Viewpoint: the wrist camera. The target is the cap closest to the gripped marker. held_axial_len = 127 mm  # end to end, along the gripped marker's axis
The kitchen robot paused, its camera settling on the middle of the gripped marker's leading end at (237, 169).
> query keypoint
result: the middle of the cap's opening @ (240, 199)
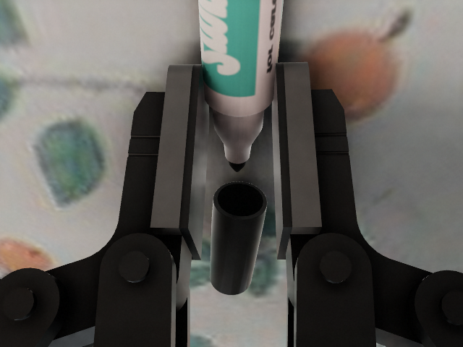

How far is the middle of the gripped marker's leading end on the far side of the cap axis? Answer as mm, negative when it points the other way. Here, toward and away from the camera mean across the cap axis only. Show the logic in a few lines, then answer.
Leading end at (237, 169), cap at (240, 199)
Gap along the axis ≈ 8.7 mm
Pushed straight in, it lands at (234, 192)
Its miss has a component of 5.9 px to the far side
Scale that way ≈ 2.49 px/mm
Offset = 5.9 / 2.49 = 2.4 mm
=> 2.4
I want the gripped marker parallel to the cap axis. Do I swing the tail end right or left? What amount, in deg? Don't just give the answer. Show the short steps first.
Leading end at (237, 169)
30 mm back along its center line: (239, 80)
If it were straight, that would be at (248, 71)
The difference has a component of 7.7 px left
At about 4.44 px/mm, that's 7.7 / 4.44 = 1.7 mm
Its tail end leans asin(1.7 / 30) = 3° that way, so its leading end points right
=> Right, 3°
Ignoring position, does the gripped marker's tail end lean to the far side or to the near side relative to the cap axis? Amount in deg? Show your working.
If it were straight, the gripped marker would be seen about 49° from end-on
It's seen about 41° from end-on
Its tail end leans 49 - 41 = 8° to the near side, so its leading end points to the far side
=> Near side, 8°
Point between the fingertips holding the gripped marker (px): (238, 114)
